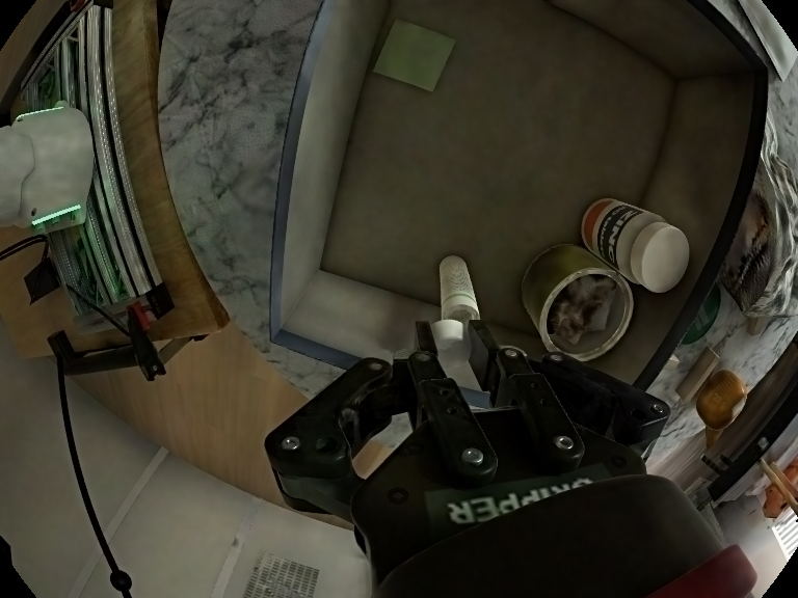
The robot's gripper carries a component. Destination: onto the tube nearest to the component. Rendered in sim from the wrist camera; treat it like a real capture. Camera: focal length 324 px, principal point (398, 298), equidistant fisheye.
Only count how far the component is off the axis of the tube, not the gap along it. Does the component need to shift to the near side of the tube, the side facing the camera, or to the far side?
far

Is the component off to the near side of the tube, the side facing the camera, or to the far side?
near

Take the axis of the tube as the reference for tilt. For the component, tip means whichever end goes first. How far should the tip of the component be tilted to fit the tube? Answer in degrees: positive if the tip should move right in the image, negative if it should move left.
+4°

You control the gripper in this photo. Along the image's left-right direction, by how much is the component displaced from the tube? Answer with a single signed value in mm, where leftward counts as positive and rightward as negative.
+9.2 mm

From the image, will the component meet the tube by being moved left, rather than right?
No

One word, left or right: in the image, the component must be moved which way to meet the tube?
right

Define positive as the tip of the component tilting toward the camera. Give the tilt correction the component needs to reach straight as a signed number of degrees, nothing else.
-10
